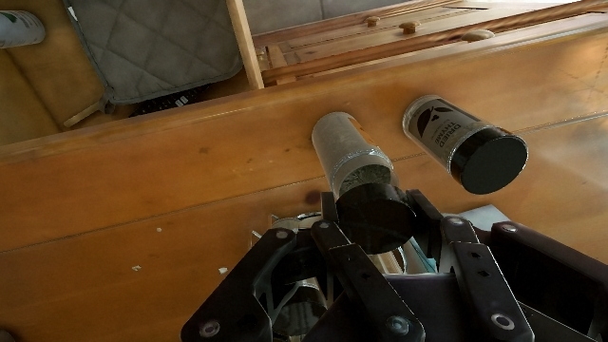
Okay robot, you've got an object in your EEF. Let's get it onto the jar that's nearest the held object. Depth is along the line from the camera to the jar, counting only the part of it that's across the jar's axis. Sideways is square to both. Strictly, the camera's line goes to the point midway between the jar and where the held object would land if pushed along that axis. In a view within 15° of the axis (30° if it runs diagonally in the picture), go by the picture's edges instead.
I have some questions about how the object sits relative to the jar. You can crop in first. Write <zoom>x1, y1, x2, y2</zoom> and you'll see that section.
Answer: <zoom>280, 130, 430, 280</zoom>
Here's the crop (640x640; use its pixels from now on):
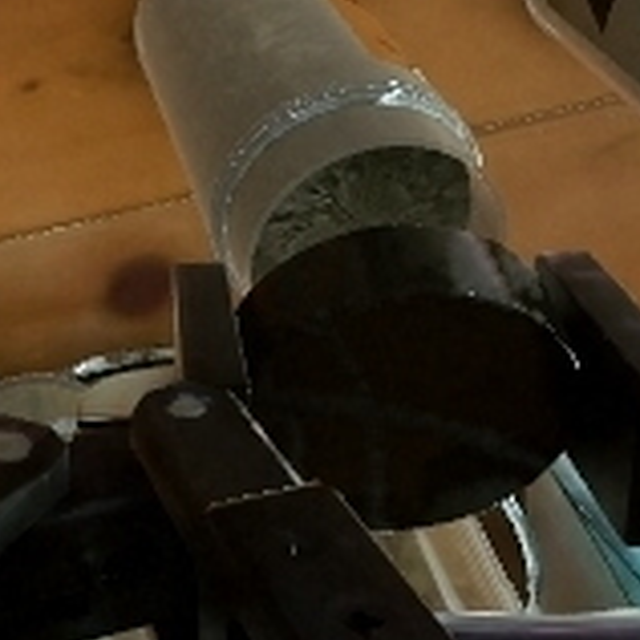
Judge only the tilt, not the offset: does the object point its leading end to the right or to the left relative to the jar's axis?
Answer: Right
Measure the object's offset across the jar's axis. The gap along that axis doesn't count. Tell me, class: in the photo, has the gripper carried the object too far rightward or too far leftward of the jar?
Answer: It has carried it too far leftward.
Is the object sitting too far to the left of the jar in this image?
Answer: Yes
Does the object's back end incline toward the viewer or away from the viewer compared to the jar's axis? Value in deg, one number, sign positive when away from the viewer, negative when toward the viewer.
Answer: 0
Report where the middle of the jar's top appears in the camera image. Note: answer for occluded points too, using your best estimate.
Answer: [376, 257]
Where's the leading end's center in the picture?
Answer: [386, 352]
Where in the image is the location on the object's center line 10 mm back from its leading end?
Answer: [400, 408]
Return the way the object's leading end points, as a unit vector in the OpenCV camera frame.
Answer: [0.01, -0.59, 0.81]
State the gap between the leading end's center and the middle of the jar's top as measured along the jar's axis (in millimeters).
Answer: 18.8
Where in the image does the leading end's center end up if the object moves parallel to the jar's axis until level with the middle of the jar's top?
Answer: [342, 270]
